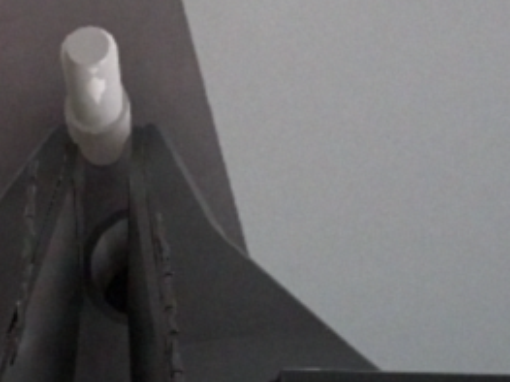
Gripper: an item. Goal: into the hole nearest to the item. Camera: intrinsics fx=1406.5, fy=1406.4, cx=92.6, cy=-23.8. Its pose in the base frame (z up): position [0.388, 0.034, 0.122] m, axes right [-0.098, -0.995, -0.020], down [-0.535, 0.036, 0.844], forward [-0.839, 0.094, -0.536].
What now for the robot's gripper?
Move the item 8.6 mm toward the viewer. Then push it straight in.
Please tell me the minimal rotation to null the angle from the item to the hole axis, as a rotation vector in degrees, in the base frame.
[0, 1, 2]
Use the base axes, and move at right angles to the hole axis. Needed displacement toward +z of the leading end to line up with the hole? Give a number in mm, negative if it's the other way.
+8.1
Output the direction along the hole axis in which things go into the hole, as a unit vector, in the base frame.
[-1.00, 0.00, 0.00]
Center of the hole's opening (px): (143, 265)
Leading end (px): (102, 146)
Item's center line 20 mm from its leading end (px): (89, 56)
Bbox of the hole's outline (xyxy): [91, 215, 195, 317]
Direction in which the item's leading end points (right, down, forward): [0.07, 0.52, 0.85]
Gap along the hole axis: 13.0 mm
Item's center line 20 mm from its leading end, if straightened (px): (82, 52)
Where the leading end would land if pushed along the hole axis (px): (113, 196)
